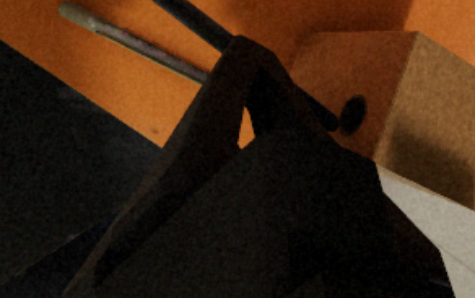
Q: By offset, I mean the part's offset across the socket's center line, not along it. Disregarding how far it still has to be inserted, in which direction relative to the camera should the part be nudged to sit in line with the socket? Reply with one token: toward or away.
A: toward

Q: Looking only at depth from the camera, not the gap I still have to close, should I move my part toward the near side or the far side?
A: Toward the near side.

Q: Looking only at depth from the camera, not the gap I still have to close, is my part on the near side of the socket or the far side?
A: It's on the far side.

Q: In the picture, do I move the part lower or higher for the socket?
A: Move it higher in the picture.

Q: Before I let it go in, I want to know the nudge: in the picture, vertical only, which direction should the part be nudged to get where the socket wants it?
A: Up

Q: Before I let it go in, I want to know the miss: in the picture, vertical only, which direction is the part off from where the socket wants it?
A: Down

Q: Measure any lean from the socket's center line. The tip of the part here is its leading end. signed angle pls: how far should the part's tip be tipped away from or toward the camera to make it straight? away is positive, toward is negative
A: +11°

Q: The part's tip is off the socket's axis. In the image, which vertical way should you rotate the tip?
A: Up

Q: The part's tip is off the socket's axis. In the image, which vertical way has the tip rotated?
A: Down

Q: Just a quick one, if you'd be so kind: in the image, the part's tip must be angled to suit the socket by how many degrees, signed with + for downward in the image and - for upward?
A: -10°
